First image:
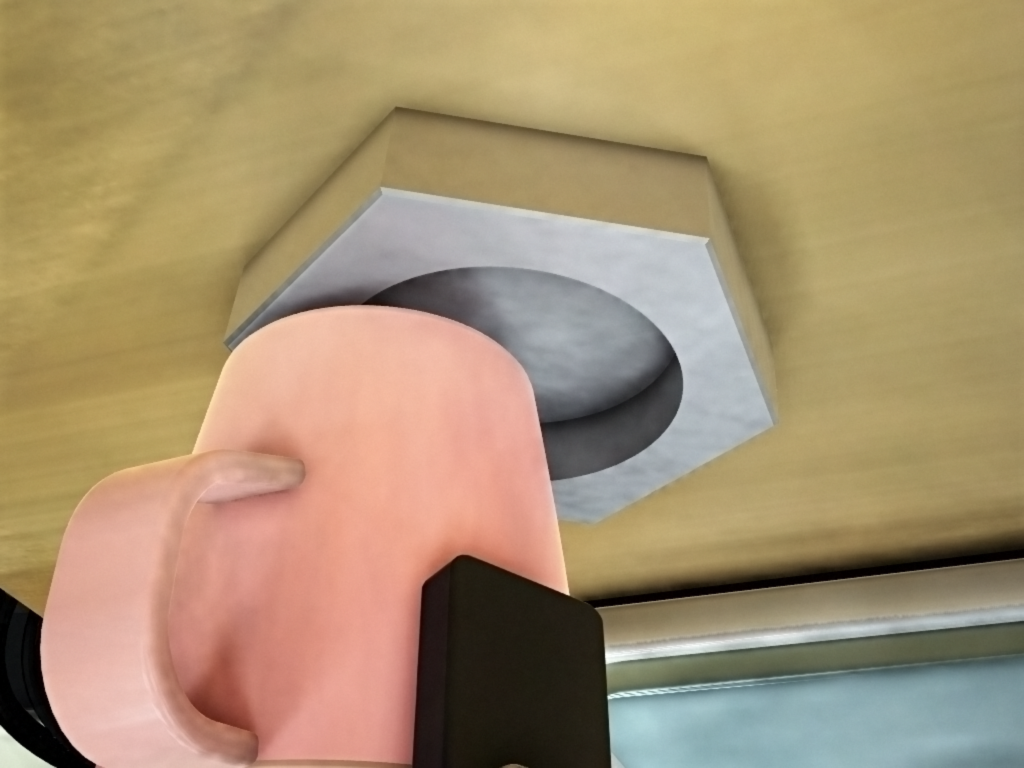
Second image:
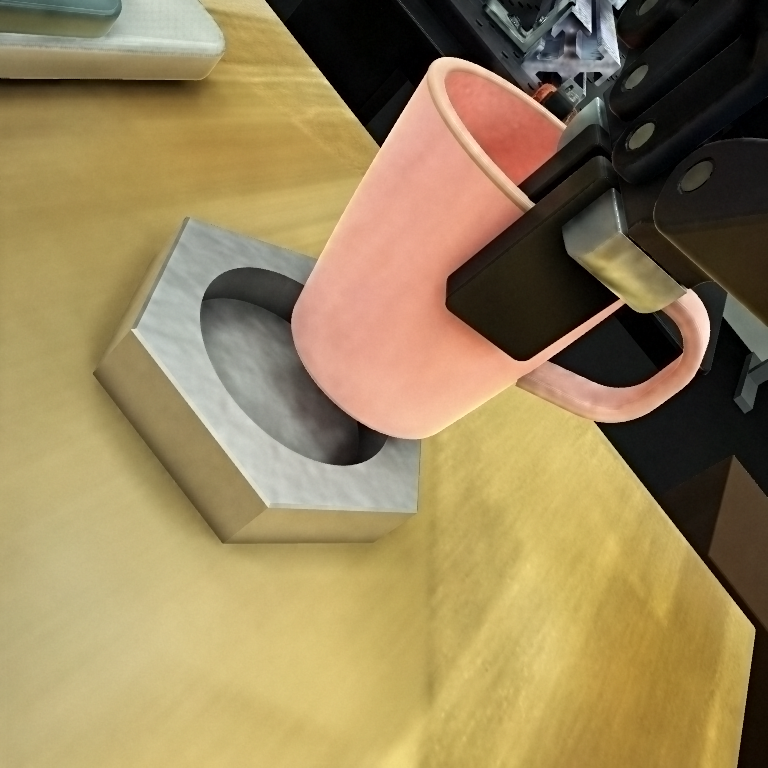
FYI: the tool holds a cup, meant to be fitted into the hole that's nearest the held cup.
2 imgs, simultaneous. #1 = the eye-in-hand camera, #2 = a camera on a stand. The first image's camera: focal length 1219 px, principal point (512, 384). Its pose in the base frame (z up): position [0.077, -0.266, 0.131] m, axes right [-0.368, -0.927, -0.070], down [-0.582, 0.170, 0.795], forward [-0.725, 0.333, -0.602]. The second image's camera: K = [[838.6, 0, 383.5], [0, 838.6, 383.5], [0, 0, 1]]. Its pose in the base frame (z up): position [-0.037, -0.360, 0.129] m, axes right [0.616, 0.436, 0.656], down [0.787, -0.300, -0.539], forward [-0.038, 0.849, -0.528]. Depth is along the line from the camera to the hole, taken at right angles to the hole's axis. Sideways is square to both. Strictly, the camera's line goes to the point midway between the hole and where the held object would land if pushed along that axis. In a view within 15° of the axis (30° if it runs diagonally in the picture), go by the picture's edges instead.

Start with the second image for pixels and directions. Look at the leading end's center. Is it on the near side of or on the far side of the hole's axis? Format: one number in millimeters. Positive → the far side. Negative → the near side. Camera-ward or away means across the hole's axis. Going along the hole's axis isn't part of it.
+15.7
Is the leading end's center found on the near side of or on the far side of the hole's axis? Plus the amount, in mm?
Far side, 15.7 mm
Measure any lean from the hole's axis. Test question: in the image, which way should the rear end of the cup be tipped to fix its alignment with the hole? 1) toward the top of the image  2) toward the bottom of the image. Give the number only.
2
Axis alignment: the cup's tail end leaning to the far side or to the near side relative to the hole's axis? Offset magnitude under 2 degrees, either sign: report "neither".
neither
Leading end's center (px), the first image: (379, 389)
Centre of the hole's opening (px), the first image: (505, 386)
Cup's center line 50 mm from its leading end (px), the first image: (355, 712)
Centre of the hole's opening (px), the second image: (302, 362)
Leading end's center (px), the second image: (370, 364)
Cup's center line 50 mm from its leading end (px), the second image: (502, 219)
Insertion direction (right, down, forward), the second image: [-0.66, 0.54, 0.53]
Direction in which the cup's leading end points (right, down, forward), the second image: [-0.58, 0.61, 0.54]
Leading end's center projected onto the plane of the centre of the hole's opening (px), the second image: (360, 372)
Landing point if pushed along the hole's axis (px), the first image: (382, 369)
